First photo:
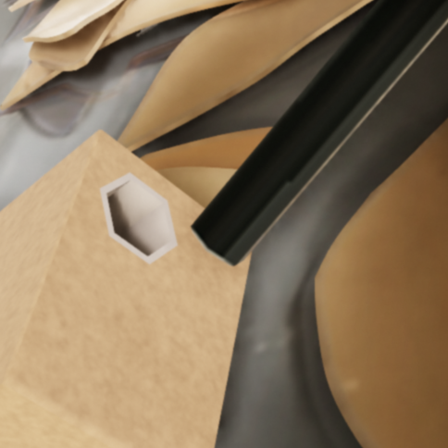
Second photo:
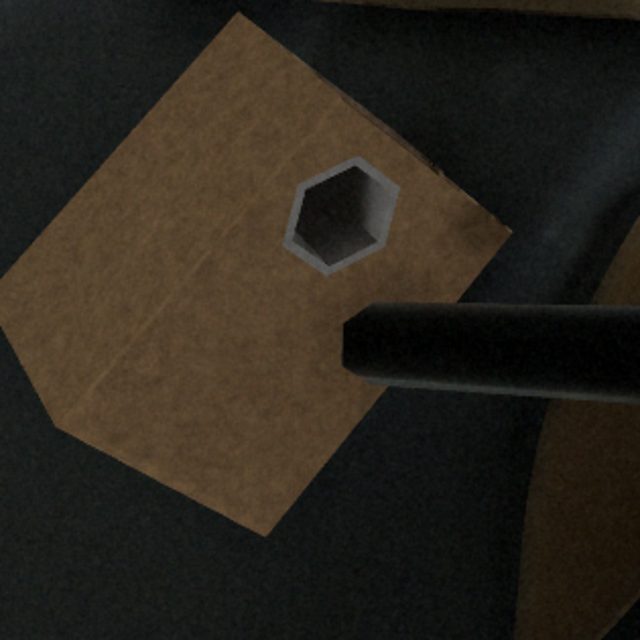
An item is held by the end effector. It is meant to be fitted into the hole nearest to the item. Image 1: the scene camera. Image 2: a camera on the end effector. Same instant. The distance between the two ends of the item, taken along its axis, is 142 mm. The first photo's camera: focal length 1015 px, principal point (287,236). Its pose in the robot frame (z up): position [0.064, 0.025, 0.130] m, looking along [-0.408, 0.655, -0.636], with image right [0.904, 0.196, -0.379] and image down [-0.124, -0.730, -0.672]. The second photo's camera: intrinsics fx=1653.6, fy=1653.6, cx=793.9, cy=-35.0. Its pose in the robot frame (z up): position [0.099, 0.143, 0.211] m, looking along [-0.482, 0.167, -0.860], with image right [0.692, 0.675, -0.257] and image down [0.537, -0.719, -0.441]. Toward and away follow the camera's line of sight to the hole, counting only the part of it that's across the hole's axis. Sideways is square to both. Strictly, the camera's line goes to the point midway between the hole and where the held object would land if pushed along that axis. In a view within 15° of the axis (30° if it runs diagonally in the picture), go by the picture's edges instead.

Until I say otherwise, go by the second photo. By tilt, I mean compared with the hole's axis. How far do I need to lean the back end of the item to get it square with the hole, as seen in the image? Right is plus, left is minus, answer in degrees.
-23°

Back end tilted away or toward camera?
toward

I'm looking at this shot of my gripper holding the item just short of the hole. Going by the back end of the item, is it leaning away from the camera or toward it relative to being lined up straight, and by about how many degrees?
Toward the camera, 8°

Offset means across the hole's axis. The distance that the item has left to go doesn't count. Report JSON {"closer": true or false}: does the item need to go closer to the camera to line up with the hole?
{"closer": true}
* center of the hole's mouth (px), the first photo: (139,217)
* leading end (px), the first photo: (214,246)
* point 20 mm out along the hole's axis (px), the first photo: (233,149)
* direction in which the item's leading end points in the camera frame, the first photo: [-0.63, 0.73, 0.26]
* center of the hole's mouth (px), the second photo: (342,216)
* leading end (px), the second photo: (369,343)
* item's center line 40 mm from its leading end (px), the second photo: (614,353)
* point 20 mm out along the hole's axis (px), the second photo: (415,286)
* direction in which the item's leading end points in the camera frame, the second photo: [-0.75, 0.12, 0.65]
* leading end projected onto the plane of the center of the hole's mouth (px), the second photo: (328,299)
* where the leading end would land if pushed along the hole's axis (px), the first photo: (158,283)

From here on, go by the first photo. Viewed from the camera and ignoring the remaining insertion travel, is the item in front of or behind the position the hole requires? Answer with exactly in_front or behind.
in_front

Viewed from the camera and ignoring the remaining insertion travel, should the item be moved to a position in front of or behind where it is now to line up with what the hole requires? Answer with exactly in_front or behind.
behind
